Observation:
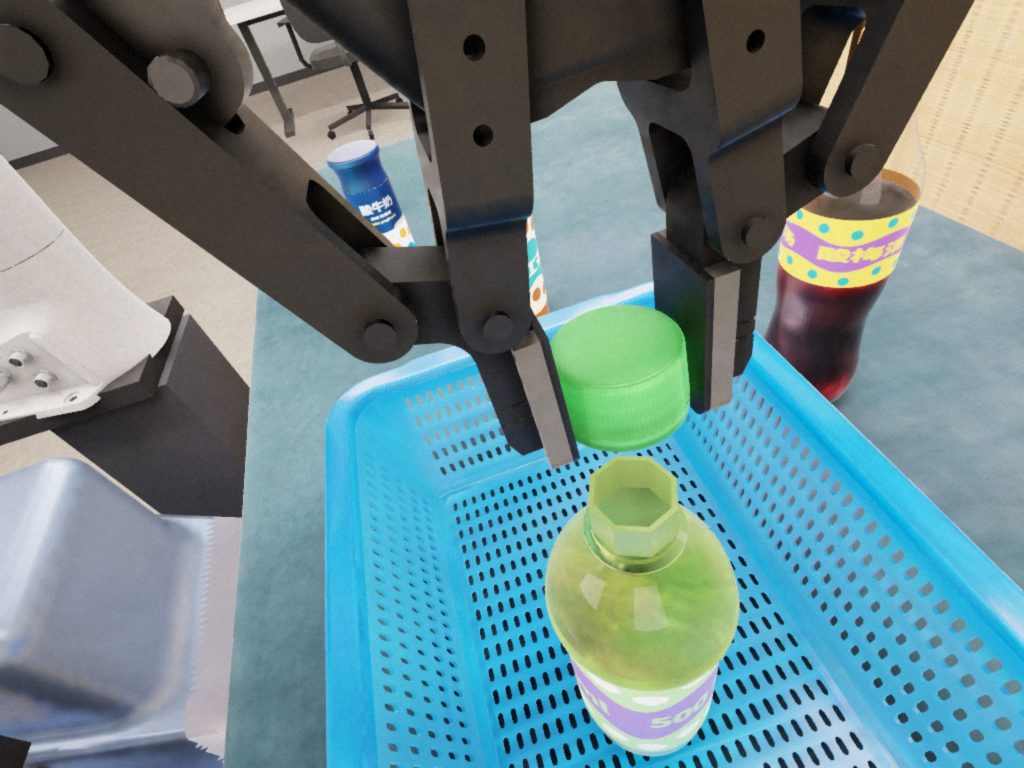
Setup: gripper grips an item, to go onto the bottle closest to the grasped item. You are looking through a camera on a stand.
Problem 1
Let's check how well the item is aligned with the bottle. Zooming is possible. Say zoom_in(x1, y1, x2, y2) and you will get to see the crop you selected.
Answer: zoom_in(510, 300, 810, 600)
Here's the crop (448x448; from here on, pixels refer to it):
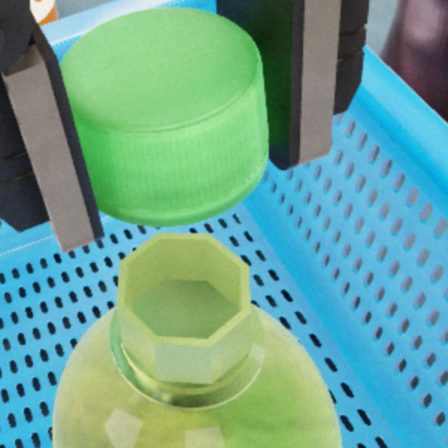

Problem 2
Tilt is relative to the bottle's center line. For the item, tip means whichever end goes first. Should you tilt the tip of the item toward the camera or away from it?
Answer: away

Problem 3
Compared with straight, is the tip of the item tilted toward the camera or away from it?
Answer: The tip is tilted 3.4° toward the camera.

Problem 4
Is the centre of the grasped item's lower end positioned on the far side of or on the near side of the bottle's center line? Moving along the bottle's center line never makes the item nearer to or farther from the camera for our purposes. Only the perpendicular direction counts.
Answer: far side

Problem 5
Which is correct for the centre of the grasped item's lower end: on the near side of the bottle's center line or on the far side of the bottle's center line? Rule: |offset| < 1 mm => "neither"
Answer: far side

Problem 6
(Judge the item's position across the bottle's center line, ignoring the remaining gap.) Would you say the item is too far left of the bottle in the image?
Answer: Yes

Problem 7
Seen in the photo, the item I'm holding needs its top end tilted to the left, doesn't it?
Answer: No

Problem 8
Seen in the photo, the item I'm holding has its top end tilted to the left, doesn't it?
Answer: Yes
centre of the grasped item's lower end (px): x=166, y=152
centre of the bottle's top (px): x=182, y=286
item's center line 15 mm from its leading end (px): x=156, y=80
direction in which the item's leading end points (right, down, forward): [0.23, 0.72, 0.65]

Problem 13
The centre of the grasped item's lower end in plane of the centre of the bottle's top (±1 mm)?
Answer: no
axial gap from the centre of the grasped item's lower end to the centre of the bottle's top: 0.032 m
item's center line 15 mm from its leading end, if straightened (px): x=161, y=84
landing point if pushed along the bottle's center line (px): x=173, y=265
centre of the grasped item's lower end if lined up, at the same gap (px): x=176, y=173
